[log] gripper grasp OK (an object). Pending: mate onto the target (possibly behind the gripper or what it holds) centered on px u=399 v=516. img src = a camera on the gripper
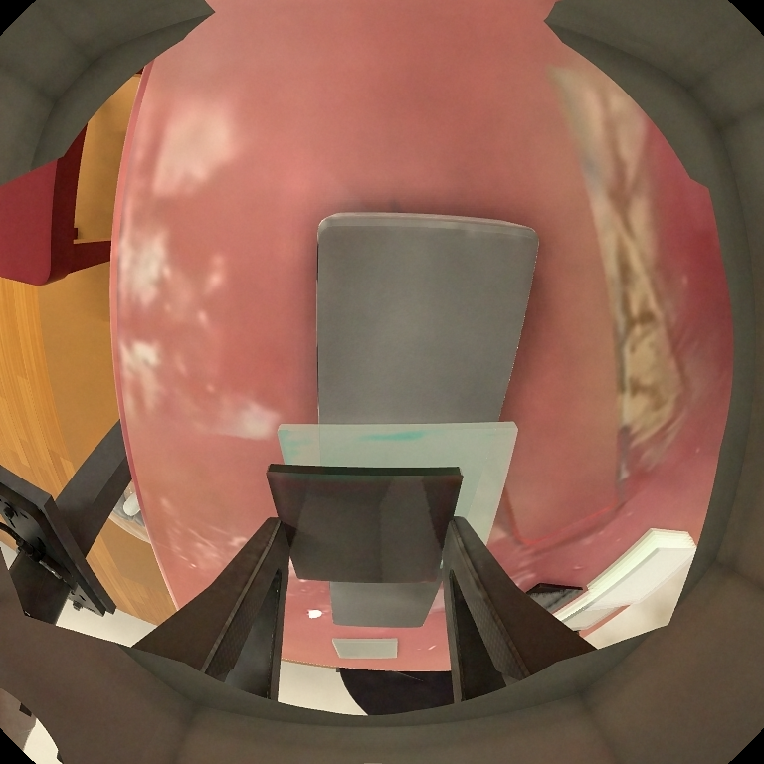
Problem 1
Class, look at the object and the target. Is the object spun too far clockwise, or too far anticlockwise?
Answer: clockwise
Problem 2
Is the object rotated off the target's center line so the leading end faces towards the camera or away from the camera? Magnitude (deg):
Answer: away, 0.1°
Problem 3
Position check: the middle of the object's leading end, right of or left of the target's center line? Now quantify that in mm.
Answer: left, 11.0 mm
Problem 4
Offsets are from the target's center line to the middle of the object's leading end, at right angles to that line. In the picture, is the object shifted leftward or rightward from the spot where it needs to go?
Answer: It's shifted leftward.
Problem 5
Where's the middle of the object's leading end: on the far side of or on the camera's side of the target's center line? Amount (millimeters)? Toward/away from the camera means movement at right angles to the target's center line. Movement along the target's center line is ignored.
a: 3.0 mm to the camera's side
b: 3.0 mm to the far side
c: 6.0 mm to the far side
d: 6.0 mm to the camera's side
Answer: d
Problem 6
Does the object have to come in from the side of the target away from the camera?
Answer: No
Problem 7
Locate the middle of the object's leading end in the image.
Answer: (365,532)
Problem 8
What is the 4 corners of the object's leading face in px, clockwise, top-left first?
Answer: (267,463), (461,465), (434,574), (298,574)
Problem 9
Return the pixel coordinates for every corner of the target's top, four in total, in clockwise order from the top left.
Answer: (275,430), (522,422), (479,564), (314,571)
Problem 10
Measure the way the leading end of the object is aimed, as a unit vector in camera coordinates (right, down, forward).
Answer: [-0.03, -0.49, 0.87]
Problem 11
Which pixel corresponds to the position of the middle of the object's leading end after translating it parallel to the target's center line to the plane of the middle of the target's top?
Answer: (365,505)
